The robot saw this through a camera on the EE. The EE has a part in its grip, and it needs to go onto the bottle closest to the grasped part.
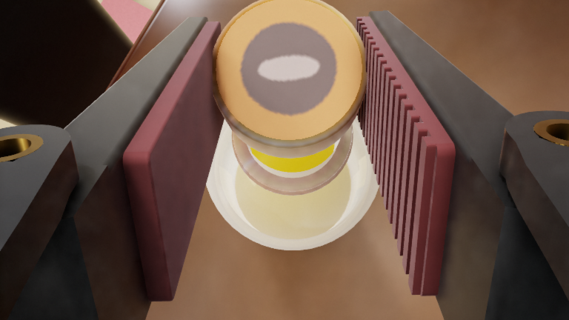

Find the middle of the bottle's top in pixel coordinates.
(292, 130)
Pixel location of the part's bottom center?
(289, 86)
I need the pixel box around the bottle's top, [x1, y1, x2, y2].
[233, 73, 351, 190]
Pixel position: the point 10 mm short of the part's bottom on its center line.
(289, 73)
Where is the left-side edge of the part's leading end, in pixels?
(217, 87)
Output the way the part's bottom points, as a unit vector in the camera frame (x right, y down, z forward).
[0.03, 0.13, 0.99]
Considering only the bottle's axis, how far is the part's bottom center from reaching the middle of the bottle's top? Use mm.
Unclear when looking along the axis: probably 26 to 42 mm. A look from the side would help.
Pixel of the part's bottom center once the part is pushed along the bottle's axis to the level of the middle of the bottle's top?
(290, 115)
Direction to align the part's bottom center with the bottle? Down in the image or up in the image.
down
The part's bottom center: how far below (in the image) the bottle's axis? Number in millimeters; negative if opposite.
-4.2
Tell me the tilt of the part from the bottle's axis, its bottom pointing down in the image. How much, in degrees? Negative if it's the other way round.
-1
